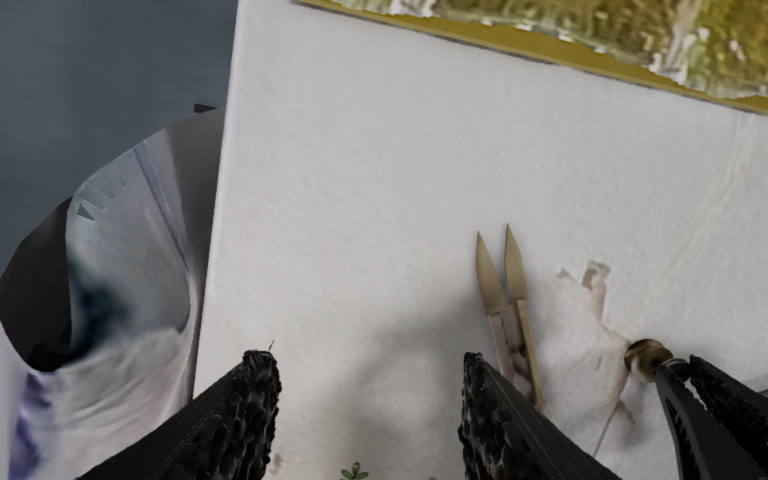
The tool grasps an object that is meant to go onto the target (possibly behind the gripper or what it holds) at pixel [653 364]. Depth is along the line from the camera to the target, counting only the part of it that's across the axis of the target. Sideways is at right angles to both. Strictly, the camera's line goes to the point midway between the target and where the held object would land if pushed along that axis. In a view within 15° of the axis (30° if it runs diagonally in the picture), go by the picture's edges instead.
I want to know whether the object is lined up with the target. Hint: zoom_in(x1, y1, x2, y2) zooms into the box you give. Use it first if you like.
zoom_in(600, 310, 720, 430)
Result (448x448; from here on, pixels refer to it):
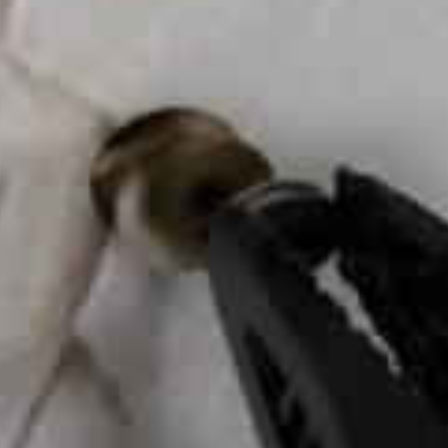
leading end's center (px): (269, 221)
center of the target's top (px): (198, 205)
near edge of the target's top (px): (148, 158)
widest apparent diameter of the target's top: 165 px
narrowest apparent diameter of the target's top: 130 px
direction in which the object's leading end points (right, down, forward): [-0.05, -0.45, 0.89]
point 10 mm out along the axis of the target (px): (238, 244)
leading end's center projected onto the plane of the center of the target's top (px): (251, 204)
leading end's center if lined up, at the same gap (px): (215, 222)
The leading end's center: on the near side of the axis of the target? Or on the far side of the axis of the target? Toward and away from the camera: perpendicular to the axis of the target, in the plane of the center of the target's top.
far side
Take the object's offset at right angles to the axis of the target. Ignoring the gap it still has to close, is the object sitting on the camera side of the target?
No
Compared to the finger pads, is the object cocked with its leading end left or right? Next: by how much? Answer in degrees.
Hard to tell from this view: somewhere between 10 degrees left and 20 degrees right. A closer look or another angle would help.
